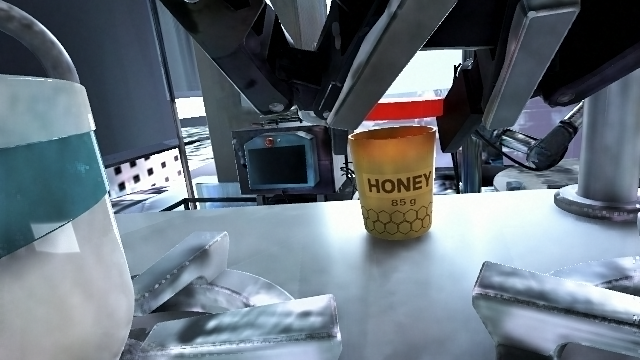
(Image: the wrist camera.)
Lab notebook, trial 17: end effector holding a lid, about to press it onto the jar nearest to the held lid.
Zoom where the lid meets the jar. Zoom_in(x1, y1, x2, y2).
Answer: zoom_in(290, 50, 460, 220)
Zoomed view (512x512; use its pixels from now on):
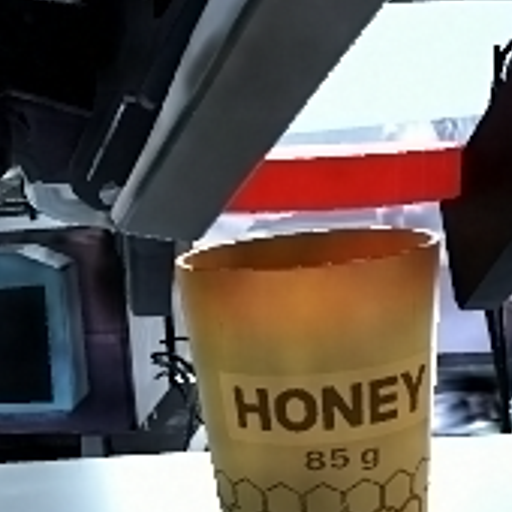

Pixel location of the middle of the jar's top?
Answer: [303, 246]

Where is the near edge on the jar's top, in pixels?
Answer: [305, 266]

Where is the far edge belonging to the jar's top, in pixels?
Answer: [302, 230]

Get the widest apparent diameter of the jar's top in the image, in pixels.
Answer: 270

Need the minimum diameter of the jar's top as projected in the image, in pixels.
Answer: 37

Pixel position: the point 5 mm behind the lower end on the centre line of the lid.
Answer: [301, 167]

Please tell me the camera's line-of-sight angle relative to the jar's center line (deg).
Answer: 82

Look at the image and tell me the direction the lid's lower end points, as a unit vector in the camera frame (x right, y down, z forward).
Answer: [0.05, 0.97, 0.25]

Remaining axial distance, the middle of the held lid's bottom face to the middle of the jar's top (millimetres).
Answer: 8.8 mm

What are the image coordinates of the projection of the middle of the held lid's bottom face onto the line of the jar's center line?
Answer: [300, 194]

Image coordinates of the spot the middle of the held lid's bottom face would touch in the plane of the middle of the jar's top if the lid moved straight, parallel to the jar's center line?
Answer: [304, 252]

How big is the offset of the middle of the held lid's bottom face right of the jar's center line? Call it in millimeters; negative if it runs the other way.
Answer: 0.1

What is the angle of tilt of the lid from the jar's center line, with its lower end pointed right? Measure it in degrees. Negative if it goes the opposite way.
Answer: -3

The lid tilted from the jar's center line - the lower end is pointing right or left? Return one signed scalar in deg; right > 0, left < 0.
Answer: -3

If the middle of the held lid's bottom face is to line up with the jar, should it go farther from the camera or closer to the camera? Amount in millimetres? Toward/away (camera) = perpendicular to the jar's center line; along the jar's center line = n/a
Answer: Hard to tell from this view: probably between 2.0 mm closer and 14.0 mm farther. I'd look again from closer, or from another side.

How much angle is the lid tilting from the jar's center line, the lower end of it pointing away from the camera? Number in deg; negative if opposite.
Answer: -1
